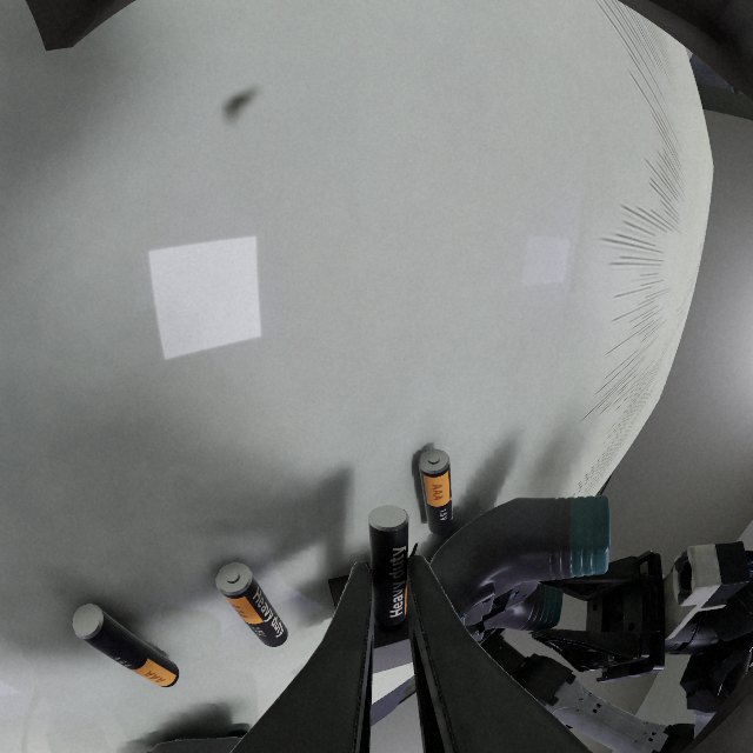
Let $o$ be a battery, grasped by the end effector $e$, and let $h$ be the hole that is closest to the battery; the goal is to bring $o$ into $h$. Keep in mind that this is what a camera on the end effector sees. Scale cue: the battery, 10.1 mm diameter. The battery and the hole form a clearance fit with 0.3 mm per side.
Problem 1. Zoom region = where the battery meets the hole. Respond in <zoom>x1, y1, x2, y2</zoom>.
<zoom>340, 500, 470, 630</zoom>
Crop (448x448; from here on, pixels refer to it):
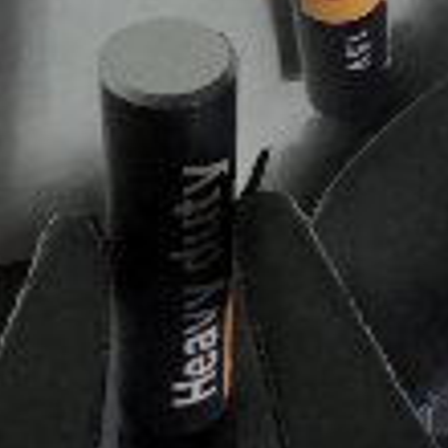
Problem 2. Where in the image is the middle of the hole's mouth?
[173, 408]
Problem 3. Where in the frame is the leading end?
[173, 401]
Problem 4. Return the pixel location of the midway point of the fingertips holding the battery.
[170, 248]
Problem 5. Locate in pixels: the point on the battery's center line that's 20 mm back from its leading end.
[171, 270]
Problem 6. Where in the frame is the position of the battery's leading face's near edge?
[172, 443]
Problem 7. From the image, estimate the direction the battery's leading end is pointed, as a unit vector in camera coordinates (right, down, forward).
[0.03, 0.95, 0.32]
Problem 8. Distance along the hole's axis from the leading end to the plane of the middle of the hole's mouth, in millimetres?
1.3 mm
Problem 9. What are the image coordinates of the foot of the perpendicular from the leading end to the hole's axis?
[173, 403]
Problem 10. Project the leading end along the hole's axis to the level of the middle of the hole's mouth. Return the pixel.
[173, 406]
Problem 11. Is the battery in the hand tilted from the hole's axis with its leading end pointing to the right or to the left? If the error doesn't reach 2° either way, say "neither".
neither
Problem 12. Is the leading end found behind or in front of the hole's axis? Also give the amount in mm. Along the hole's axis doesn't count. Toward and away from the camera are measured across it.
0.3 mm behind
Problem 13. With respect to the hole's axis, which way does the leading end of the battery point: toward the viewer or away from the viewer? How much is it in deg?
12° toward
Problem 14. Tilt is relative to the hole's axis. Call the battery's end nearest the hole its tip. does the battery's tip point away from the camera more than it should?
no
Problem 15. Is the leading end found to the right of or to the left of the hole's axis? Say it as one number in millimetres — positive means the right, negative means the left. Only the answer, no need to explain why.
0.0
